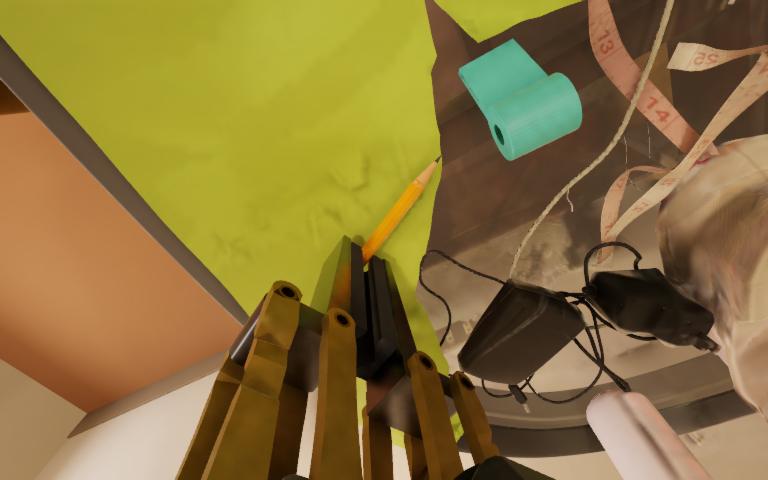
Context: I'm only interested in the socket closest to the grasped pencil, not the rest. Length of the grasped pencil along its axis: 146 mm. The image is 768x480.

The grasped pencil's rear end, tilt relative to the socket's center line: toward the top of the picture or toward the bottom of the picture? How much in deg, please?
Down, 27°

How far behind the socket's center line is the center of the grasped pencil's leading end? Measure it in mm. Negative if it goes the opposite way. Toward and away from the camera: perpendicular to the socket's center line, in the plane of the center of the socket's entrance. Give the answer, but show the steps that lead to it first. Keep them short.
Leading end at [441, 155], socket at [499, 134]
Gap along the axis ≈ 27.1 mm
Pushed straight in, it lands at [494, 128]
Its miss has a component of 1.5 px away from the viewer
Scale that way ≈ 0.54 px/mm
Offset = 1.5 / 0.54 = 2.8 mm
Answer: +2.8

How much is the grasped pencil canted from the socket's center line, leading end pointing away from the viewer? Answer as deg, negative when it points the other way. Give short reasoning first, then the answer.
If it were straight, the grasped pencil would be seen about 86° from end-on
It's seen about 88° from end-on
Its rear end leans 88 - 86 = 2° away from the viewer, so its leading end points toward the viewer
Answer: -2

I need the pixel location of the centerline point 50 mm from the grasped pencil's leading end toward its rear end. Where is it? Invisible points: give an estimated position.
[380, 234]

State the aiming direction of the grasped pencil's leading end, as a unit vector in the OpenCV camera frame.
[0.59, -0.76, -0.28]

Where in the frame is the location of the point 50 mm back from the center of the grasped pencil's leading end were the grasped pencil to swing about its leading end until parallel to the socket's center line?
[351, 200]
